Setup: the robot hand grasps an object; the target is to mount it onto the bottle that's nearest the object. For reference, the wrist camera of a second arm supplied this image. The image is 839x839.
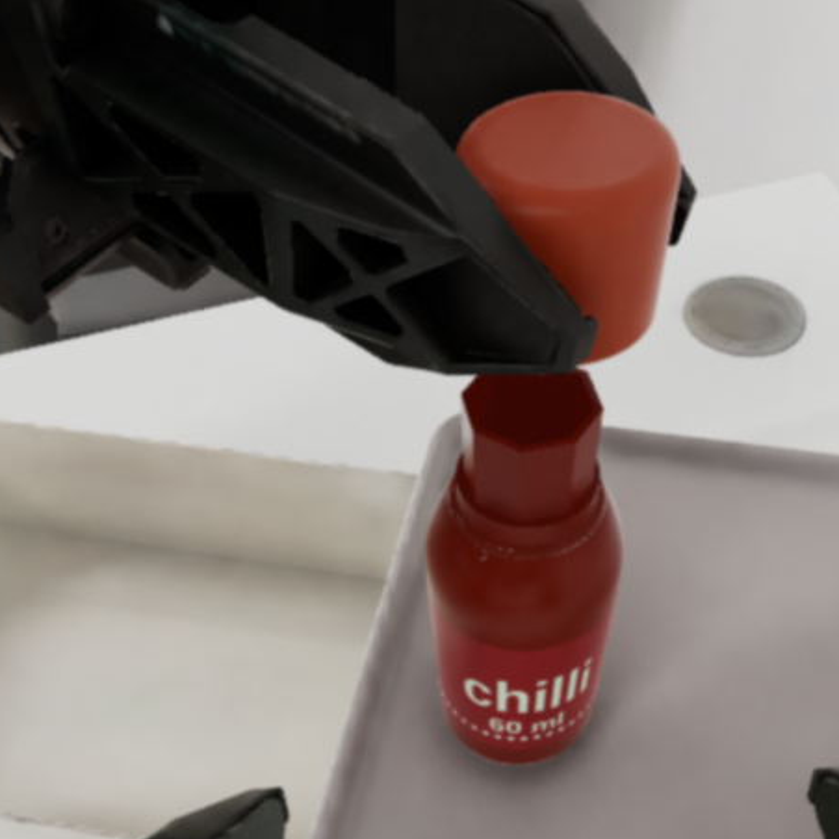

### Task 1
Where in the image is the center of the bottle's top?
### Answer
(532, 401)
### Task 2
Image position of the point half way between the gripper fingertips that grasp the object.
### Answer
(639, 291)
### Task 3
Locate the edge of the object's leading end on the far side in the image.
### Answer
(560, 247)
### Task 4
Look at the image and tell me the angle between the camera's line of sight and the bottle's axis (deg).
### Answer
53
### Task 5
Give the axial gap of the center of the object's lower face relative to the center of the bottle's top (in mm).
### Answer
16.0
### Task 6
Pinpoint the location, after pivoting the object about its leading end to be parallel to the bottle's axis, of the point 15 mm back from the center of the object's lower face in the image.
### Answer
(565, 190)
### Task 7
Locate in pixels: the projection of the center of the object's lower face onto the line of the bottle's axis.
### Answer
(537, 307)
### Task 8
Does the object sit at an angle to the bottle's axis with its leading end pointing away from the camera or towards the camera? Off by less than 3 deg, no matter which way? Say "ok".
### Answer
ok
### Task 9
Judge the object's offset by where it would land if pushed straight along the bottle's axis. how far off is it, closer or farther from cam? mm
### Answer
farther, 0.8 mm
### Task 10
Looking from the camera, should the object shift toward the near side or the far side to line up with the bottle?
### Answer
Near side
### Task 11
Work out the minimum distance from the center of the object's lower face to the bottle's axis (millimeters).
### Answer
3.1
